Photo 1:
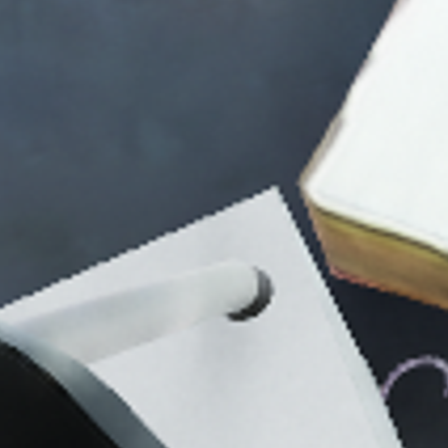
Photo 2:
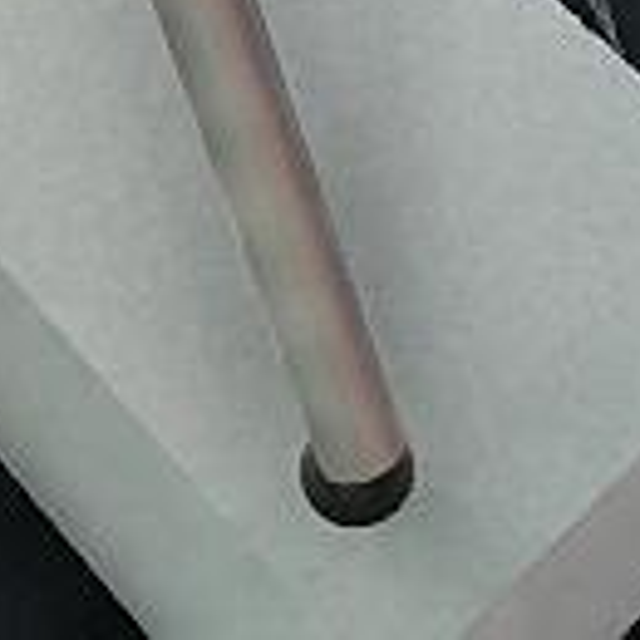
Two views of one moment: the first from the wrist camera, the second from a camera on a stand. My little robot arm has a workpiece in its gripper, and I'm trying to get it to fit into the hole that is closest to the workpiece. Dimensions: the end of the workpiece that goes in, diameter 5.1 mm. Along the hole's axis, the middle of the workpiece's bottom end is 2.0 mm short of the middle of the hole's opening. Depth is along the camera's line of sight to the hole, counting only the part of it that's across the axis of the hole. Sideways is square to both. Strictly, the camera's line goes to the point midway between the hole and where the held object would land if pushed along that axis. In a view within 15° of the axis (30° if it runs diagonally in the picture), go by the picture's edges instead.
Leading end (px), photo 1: [234, 284]
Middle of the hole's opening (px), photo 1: [243, 293]
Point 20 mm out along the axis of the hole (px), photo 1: [187, 191]
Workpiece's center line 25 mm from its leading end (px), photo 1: [194, 298]
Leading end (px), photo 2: [364, 452]
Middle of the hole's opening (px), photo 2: [357, 470]
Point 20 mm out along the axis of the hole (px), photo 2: [366, 315]
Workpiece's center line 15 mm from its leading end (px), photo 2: [285, 230]
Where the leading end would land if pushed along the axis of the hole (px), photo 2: [363, 466]
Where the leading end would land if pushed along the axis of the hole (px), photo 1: [239, 294]
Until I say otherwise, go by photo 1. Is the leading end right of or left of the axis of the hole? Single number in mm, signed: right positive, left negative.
-0.4
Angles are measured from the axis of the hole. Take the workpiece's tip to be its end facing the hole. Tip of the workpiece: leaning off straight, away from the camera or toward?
Away
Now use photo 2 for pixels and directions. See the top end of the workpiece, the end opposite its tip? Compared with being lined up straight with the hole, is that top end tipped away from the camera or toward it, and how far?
Away from the camera, 29 degrees.
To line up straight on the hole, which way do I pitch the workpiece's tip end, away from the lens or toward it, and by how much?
Away from the lens, 29°
